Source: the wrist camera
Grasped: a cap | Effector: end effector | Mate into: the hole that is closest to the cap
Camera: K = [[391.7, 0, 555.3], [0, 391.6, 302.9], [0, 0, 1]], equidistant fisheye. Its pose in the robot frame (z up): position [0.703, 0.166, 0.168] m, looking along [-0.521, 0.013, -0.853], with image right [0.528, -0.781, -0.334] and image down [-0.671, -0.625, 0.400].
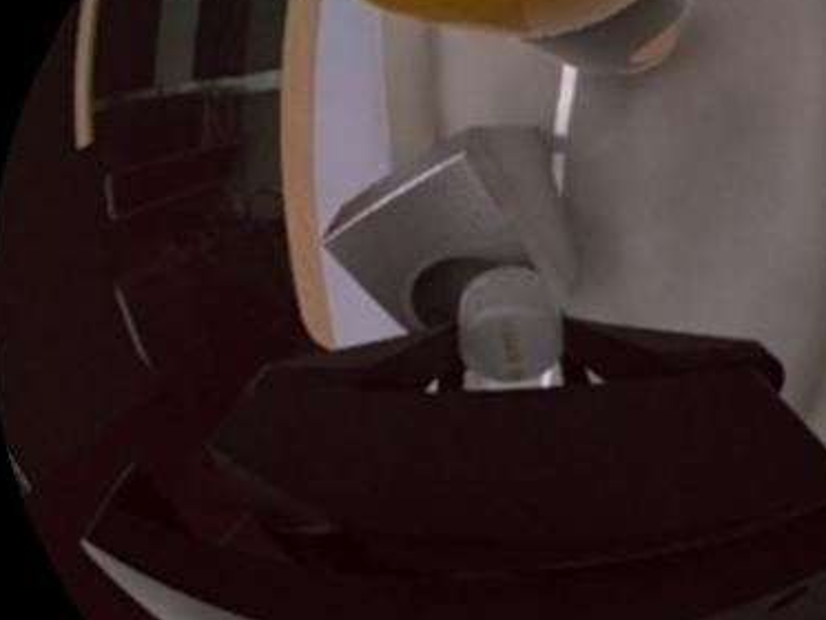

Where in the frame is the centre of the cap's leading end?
(509, 307)
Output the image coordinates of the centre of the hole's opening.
(466, 302)
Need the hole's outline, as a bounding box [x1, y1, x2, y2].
[410, 256, 522, 340]
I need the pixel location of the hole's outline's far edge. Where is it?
(469, 340)
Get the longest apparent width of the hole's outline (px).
113 px
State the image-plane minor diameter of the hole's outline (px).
84 px
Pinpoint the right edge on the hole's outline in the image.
(522, 301)
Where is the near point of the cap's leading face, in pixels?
(511, 265)
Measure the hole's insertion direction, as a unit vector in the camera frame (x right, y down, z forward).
[-0.14, -0.67, 0.73]
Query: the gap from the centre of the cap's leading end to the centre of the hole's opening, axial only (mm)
3.4 mm
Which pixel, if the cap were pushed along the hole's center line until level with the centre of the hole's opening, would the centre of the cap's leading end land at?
(509, 300)
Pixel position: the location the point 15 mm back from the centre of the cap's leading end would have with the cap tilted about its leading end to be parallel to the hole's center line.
(512, 343)
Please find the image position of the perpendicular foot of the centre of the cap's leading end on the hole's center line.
(466, 309)
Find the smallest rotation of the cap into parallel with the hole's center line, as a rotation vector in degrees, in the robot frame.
[3, -3, -2]
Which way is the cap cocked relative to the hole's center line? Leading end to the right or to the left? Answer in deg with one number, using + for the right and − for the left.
+1.2
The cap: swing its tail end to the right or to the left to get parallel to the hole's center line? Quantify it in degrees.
right, 1.2 degrees
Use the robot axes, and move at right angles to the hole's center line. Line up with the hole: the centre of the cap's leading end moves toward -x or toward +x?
-x
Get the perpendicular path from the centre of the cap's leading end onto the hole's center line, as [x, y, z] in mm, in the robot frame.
[-6.6, 10.2, 6.5]
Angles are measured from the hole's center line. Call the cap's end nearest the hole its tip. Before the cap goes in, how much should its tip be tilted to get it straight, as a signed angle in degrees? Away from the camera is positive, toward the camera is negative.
-4.1°
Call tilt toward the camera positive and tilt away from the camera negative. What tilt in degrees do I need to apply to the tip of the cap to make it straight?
+4.1°
